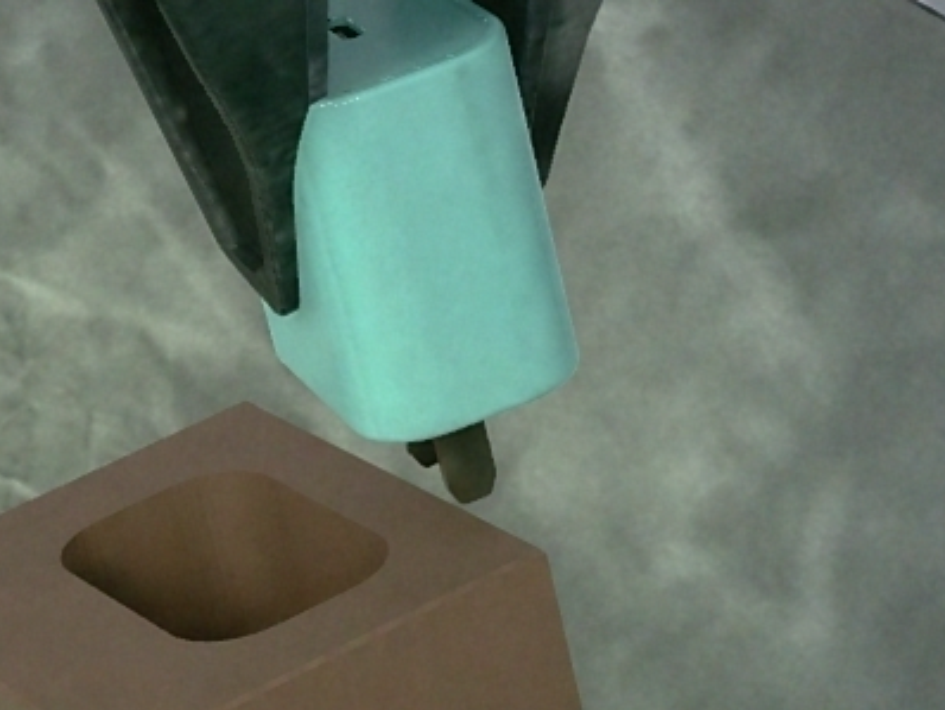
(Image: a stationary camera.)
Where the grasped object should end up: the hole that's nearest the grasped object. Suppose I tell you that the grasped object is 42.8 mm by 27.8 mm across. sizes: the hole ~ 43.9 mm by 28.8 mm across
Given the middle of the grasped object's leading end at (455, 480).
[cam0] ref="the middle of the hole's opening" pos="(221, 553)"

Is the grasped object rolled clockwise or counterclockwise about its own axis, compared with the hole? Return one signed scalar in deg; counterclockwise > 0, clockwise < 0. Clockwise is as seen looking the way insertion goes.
-11
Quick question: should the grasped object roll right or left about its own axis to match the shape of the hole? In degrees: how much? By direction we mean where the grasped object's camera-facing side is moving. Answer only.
right, 11°
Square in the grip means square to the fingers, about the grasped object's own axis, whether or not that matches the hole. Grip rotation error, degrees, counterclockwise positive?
-11°
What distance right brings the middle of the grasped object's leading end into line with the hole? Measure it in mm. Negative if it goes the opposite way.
-29.0
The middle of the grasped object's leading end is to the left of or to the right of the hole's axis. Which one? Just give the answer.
right
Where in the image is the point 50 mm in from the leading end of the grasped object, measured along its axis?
(359, 92)
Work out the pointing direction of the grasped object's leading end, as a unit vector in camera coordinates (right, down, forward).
[0.24, 0.87, 0.44]
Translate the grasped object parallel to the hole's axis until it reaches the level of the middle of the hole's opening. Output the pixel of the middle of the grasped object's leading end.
(460, 499)
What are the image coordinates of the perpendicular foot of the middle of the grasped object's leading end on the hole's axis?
(216, 534)
